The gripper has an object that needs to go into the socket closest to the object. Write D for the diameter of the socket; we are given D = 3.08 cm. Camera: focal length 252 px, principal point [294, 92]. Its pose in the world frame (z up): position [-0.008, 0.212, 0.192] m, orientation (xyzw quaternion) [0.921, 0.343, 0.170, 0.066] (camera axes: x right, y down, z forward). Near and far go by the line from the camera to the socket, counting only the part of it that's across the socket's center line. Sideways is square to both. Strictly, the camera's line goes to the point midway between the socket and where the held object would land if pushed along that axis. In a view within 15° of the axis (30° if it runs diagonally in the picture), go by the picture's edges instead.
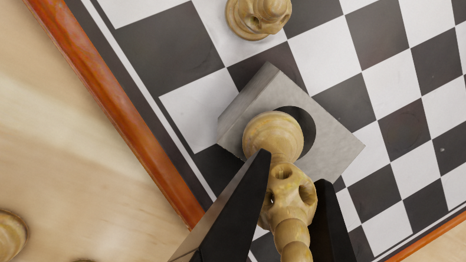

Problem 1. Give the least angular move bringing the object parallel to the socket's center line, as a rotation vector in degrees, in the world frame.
[-7, 2, 0]
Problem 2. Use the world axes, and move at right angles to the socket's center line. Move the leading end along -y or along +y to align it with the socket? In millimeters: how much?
4.1 mm +y
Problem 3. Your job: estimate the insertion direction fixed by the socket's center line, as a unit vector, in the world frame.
[0.00, 0.00, -1.00]
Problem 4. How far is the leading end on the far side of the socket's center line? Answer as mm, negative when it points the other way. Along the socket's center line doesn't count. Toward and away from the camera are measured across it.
-4.8
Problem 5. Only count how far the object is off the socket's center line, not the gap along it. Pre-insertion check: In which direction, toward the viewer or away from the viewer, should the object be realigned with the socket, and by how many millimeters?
Away from the viewer, 4.8 mm
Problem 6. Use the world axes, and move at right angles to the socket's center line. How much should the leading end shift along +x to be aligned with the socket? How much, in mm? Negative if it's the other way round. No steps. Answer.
6.9
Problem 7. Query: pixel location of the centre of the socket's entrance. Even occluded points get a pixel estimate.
[287, 135]
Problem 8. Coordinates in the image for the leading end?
[272, 136]
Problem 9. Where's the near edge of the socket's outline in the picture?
[273, 109]
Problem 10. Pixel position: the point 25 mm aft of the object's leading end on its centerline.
[277, 166]
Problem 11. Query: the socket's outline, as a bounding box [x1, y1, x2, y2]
[256, 105, 315, 163]
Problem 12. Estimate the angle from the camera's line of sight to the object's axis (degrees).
28
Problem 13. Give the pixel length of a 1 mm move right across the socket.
2.0
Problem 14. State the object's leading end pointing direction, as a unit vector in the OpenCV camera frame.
[-0.15, -0.31, 0.94]
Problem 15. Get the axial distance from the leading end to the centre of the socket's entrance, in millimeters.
2.6
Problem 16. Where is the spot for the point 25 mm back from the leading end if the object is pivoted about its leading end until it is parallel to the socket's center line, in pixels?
[284, 161]
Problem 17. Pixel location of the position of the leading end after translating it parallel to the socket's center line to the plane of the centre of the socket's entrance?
[271, 133]
